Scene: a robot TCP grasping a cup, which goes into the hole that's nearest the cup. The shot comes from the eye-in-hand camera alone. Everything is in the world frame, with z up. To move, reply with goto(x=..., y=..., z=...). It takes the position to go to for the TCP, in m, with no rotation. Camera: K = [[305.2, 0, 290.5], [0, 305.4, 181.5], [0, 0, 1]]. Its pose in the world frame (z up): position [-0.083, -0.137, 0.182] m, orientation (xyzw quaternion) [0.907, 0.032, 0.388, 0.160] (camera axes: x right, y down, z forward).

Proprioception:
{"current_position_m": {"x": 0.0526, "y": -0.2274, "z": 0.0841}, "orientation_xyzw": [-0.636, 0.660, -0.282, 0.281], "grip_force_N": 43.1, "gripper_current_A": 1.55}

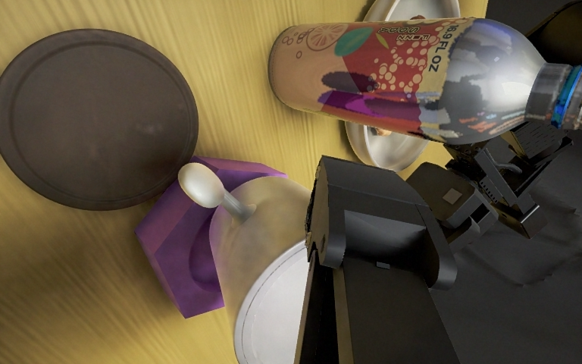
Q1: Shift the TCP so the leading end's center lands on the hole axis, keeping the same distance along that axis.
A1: goto(x=0.0448, y=-0.2464, z=0.0841)
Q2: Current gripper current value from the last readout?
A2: 1.55 A
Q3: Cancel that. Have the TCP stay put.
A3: goto(x=0.0526, y=-0.2274, z=0.0841)
